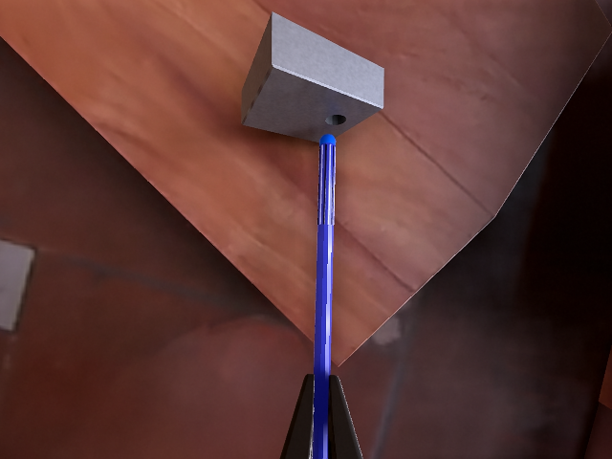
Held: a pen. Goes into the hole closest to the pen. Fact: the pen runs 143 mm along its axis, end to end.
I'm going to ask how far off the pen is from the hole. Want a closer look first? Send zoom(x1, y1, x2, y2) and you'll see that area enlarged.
zoom(270, 110, 400, 240)
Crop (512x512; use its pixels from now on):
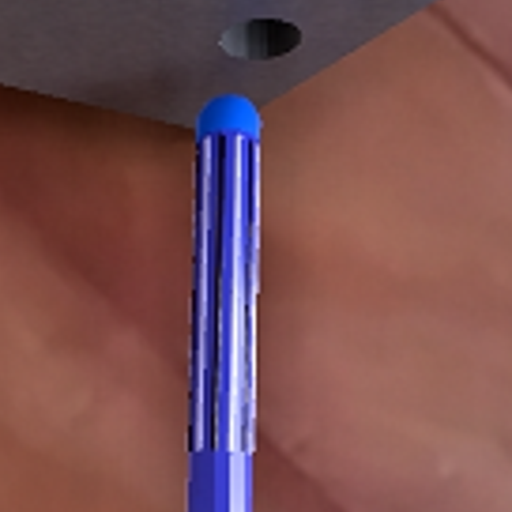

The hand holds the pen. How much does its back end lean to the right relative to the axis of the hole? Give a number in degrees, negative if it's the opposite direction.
-1

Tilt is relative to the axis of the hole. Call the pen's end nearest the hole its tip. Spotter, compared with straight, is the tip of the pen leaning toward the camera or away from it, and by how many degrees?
Away from the camera, 4°

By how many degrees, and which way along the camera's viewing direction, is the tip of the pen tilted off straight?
4° away from the camera

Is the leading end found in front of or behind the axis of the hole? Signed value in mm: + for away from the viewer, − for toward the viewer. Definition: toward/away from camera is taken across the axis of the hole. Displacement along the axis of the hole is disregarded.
4.8

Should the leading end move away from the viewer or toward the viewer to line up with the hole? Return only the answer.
toward
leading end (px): (228, 107)
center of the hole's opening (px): (260, 39)
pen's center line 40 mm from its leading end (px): (219, 482)
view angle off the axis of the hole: 64°
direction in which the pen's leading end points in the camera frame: [0.03, -1.00, 0.07]
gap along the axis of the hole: 4.6 mm
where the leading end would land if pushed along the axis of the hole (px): (228, 64)
